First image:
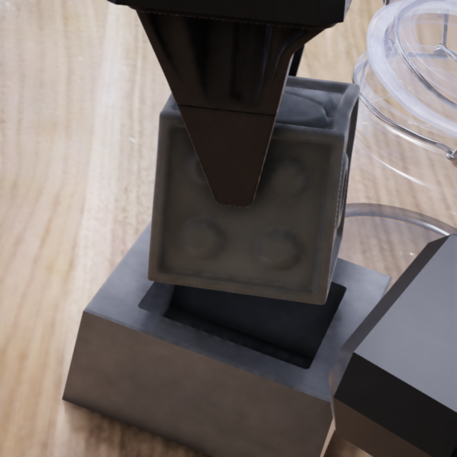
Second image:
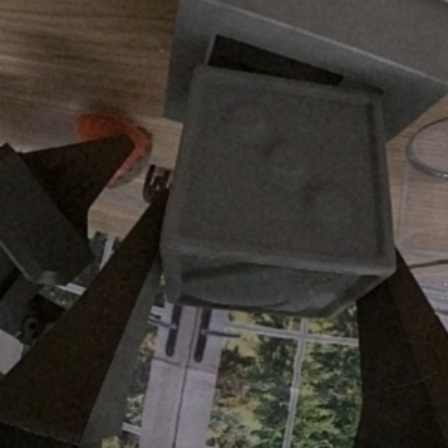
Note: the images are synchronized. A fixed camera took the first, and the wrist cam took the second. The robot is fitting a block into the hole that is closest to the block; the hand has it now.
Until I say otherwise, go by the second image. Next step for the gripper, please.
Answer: Swing the block's tail end 7 degrees left and 10 degrees away from the camera, pivoting on its leading end. Twist it 6 degrees clockwise, as seen from its tail end. Move the block 0.1 cm left and 0.3 cm away from the camera. Then guide it straight in.

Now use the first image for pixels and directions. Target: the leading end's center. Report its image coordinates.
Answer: (247, 261)

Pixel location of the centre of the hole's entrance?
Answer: (246, 296)

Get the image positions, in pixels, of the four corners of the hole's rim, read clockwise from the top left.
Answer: (189, 230), (347, 287), (308, 370), (136, 306)

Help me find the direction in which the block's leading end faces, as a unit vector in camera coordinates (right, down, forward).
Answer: [-0.09, 0.93, 0.36]

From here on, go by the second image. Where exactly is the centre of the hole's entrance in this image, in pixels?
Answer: (276, 103)

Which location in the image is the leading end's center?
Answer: (273, 131)

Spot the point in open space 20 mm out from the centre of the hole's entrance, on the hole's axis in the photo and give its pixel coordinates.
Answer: (264, 155)

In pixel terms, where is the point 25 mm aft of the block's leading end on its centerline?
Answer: (269, 199)

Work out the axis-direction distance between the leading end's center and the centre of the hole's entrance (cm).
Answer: 1.2

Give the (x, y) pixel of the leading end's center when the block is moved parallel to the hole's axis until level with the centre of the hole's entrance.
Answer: (280, 100)

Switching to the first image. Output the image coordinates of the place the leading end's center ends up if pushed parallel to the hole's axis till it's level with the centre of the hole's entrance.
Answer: (238, 293)

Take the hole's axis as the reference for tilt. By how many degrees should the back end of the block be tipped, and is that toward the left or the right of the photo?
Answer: 10°, toward the right.

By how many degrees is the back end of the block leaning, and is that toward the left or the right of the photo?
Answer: 10°, toward the left.

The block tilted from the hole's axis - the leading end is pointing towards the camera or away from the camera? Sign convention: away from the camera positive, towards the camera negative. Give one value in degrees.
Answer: -7
